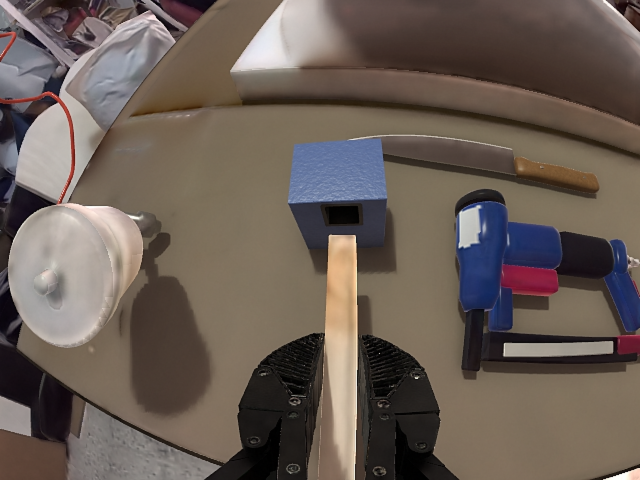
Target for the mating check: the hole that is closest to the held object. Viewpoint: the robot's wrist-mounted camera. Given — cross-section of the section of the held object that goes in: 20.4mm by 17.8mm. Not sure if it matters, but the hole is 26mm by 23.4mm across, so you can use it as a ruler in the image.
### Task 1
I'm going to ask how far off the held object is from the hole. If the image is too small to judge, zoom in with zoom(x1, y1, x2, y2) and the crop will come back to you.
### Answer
zoom(260, 180, 450, 370)
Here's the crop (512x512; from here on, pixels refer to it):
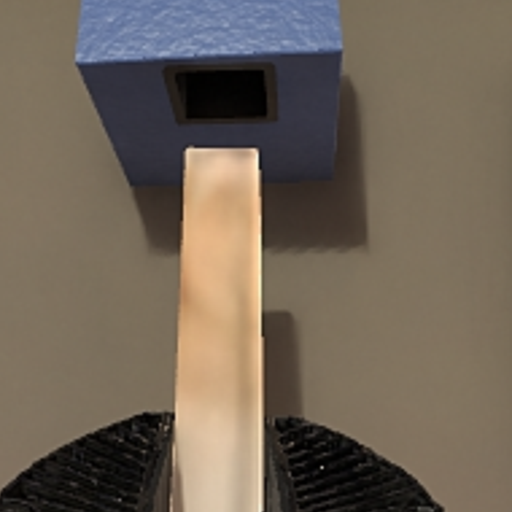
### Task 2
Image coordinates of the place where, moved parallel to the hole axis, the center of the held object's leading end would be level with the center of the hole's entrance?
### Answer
(223, 83)
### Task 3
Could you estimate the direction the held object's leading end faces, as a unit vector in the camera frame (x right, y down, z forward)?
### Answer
[0.05, -0.83, 0.56]
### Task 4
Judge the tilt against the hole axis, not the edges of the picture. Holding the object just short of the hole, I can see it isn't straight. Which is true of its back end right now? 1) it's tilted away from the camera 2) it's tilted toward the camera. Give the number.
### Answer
2
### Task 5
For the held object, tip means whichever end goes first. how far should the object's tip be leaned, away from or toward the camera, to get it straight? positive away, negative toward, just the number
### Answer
-8°
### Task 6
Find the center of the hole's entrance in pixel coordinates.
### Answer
(222, 95)
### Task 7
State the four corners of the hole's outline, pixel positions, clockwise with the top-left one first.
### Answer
(173, 72), (264, 67), (268, 117), (185, 120)
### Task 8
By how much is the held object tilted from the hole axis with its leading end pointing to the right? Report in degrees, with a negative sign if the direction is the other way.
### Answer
+1
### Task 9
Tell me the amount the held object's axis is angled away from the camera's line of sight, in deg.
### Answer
56°
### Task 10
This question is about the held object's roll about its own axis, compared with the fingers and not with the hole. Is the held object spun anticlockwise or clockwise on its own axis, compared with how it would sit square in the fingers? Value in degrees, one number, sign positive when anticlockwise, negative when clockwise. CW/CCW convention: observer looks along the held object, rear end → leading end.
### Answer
+2
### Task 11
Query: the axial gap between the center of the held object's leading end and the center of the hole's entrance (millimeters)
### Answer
24.5 mm
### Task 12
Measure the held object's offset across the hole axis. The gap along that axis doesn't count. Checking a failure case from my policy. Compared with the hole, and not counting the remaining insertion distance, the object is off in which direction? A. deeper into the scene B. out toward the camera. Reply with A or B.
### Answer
B
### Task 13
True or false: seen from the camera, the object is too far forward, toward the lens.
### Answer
True
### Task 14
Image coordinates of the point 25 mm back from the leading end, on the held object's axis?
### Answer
(221, 257)
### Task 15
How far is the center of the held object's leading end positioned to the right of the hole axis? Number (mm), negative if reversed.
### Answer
+0.1
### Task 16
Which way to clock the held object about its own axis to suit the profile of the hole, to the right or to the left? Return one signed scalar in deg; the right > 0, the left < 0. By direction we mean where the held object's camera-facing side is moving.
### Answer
-3
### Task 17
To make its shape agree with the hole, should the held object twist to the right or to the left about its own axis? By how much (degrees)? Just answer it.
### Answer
Left, 3°
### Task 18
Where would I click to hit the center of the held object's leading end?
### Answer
(223, 168)
